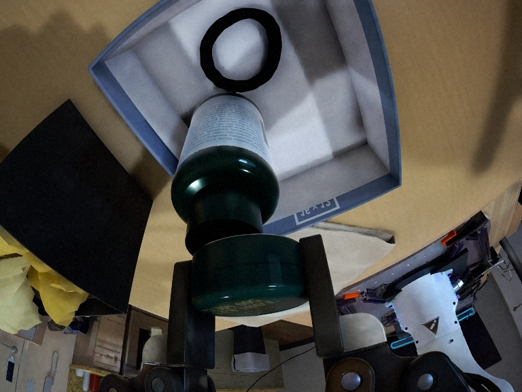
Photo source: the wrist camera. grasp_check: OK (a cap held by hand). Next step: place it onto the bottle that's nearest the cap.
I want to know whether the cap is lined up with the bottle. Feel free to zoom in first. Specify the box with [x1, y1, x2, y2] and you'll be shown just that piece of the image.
[120, 152, 360, 392]
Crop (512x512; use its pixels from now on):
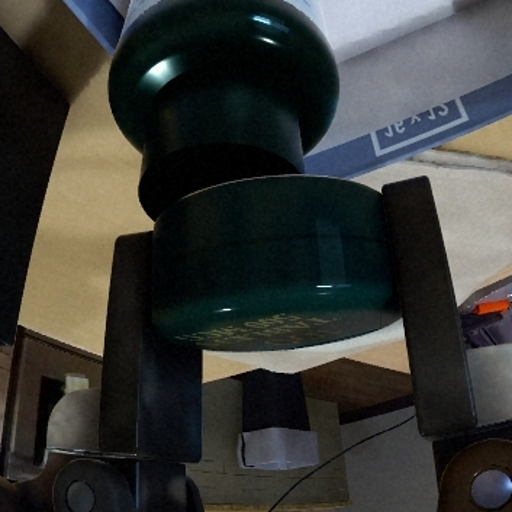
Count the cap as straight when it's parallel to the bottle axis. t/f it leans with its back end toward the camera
false
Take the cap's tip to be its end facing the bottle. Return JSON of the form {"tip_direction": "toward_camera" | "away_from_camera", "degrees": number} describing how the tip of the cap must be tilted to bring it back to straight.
{"tip_direction": "away_from_camera", "degrees": 11}
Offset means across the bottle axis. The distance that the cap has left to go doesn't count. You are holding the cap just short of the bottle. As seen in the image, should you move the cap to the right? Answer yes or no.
No
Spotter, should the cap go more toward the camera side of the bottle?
No
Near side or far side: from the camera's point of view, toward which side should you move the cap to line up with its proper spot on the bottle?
Far side
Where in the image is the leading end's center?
[273, 227]
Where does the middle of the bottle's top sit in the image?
[222, 199]
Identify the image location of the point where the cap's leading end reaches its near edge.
[279, 172]
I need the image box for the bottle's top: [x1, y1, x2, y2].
[137, 142, 307, 243]
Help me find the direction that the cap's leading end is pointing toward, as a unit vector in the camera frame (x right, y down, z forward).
[-0.11, -0.81, 0.58]
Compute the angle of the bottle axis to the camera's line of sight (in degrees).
54 deg
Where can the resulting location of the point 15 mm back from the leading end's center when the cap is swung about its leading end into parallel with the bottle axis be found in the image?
[280, 310]
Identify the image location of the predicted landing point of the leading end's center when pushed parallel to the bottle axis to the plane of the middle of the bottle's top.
[270, 184]
